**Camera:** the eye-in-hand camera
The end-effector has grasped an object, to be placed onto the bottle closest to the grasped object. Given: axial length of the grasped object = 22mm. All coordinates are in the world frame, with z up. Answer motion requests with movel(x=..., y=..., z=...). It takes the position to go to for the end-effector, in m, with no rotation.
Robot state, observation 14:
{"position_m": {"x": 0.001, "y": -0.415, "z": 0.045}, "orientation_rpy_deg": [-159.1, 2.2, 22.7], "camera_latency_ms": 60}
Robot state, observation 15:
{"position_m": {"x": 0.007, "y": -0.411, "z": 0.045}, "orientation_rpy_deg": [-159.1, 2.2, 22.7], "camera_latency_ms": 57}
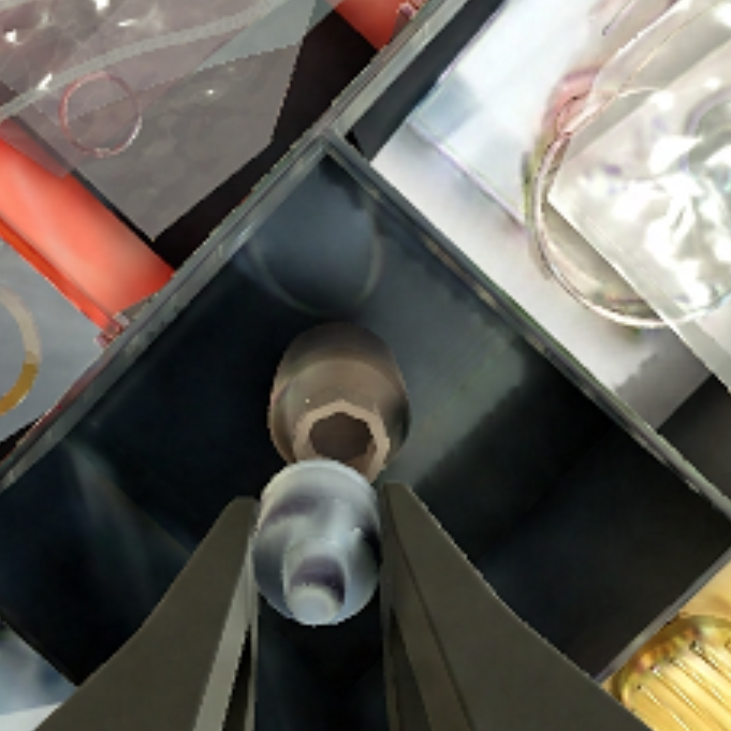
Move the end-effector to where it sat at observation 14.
movel(x=0.001, y=-0.415, z=0.045)
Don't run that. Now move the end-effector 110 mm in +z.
movel(x=0.007, y=-0.411, z=0.155)
